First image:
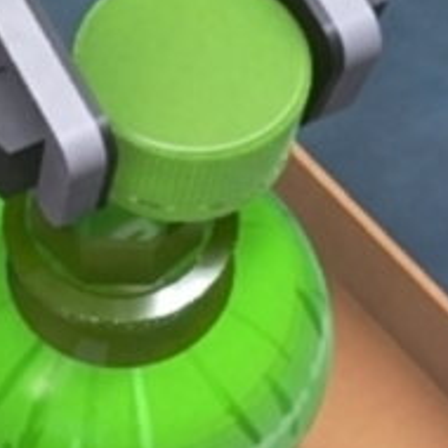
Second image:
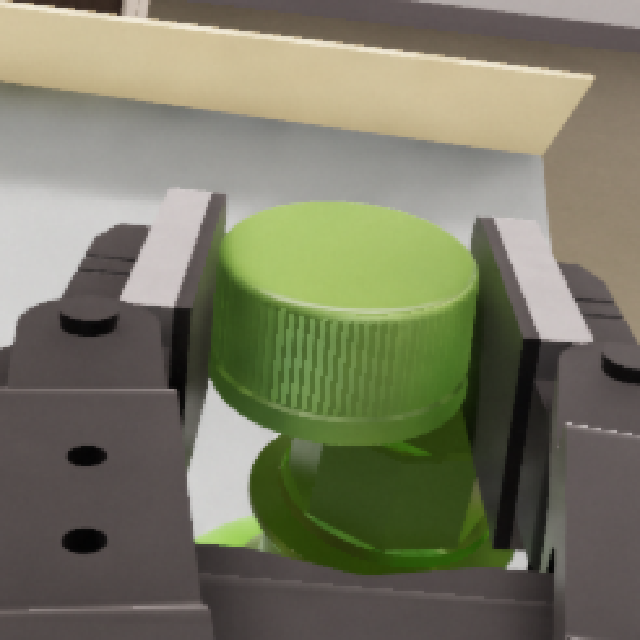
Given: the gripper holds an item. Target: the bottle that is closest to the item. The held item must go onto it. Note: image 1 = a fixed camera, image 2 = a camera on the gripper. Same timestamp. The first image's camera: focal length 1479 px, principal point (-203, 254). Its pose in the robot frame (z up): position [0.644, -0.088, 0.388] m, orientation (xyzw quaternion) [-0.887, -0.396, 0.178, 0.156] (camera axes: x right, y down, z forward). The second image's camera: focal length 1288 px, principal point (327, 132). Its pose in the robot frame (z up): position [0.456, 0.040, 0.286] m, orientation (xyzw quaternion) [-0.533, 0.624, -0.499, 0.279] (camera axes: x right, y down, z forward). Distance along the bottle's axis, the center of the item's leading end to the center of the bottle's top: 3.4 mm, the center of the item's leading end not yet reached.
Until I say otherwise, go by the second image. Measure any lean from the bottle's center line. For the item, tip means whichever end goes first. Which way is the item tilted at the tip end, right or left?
Right
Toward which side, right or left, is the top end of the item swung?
left
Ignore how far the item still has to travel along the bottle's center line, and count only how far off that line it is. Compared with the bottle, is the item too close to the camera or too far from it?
Too close
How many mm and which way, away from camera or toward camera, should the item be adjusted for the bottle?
3 mm away from the camera.
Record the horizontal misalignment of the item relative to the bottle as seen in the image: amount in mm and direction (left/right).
9 mm left
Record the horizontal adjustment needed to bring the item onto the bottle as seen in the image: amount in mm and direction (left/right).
9 mm right
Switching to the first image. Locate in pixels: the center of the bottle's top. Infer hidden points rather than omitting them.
(118, 171)
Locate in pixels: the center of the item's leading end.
(176, 124)
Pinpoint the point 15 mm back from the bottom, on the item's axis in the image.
(191, 60)
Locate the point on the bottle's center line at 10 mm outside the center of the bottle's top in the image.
(118, 135)
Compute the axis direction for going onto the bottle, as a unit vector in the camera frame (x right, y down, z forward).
[0.19, 0.42, 0.89]
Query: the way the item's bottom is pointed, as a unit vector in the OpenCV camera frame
[0.10, 0.46, 0.88]
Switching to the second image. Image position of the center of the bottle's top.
(408, 403)
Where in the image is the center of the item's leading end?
(337, 371)
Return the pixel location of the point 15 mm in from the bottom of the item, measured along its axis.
(348, 256)
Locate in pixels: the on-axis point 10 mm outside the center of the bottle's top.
(425, 330)
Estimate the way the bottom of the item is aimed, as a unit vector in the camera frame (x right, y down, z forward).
[-0.08, 0.93, 0.35]
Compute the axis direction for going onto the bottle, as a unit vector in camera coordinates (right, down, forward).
[-0.18, 0.92, 0.35]
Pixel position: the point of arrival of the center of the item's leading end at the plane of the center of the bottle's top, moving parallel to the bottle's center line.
(332, 396)
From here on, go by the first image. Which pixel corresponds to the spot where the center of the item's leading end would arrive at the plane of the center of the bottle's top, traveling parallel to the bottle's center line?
(175, 136)
